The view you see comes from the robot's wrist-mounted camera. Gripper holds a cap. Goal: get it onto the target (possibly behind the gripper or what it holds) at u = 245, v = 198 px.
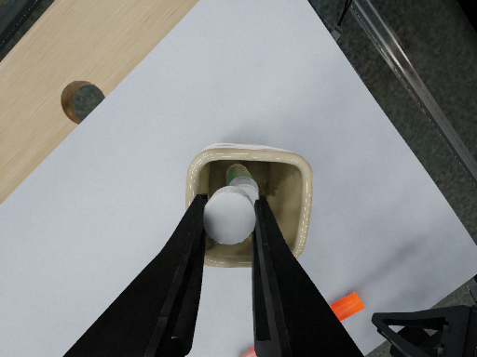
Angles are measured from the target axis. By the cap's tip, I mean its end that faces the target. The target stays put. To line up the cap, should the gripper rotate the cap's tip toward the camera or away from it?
Rotate the tip 8° toward the camera.

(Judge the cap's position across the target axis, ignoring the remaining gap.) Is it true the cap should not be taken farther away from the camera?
No

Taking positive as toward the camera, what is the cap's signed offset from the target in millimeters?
+4 mm

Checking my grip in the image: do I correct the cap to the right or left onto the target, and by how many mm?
Right, 10 mm

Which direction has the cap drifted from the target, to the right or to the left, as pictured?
It has drifted to the left.
